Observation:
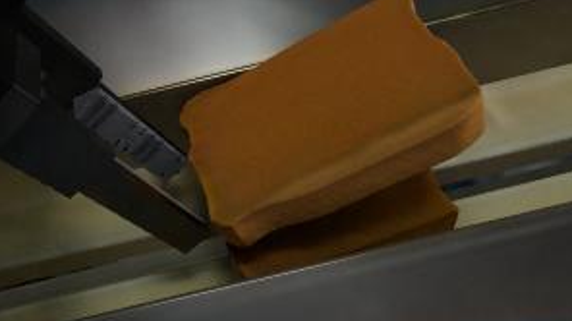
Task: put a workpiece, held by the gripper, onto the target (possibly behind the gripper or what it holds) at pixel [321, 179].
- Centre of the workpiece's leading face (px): (320, 132)
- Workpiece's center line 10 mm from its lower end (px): (310, 111)
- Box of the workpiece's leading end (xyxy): [196, 25, 484, 248]
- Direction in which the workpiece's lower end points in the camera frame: [0.43, 0.54, 0.73]
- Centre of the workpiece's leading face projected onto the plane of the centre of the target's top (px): (321, 171)
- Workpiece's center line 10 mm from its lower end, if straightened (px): (320, 110)
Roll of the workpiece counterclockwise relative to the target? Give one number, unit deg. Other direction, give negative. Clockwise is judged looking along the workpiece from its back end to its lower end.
-5.1
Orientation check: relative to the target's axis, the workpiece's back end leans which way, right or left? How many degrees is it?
Left, 18.2 deg
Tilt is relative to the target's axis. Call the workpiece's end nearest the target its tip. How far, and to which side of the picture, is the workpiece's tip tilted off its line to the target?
18.2° to the right
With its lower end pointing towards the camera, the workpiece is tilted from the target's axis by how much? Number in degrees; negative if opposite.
1.3
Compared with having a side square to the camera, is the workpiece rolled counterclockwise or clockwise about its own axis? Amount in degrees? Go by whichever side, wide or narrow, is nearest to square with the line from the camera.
Clockwise, 1.1 deg
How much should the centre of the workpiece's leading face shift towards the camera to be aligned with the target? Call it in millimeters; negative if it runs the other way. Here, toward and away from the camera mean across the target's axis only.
3.6
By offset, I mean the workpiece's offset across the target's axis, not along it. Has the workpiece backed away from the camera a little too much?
Yes
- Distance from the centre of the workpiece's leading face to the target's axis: 3.6 mm
